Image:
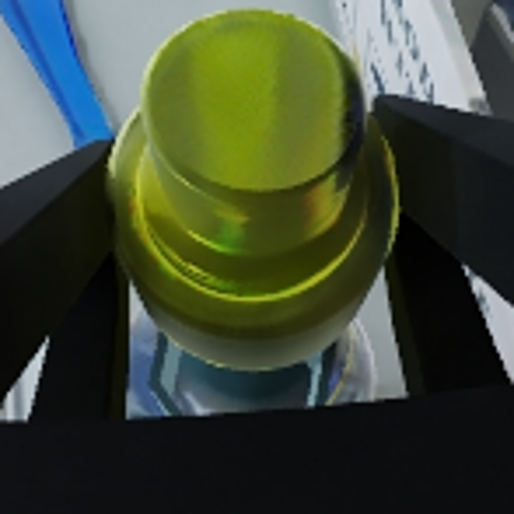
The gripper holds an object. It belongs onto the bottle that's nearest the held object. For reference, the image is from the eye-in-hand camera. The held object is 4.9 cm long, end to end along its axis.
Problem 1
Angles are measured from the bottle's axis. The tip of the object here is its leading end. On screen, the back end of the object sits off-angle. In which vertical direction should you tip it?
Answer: Up
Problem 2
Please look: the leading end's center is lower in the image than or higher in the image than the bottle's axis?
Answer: higher
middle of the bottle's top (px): x=243, y=365
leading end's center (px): x=250, y=248
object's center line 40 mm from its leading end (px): x=253, y=139
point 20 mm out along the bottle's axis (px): x=244, y=335
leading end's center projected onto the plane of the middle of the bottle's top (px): x=249, y=278
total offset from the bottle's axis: 11.3 mm
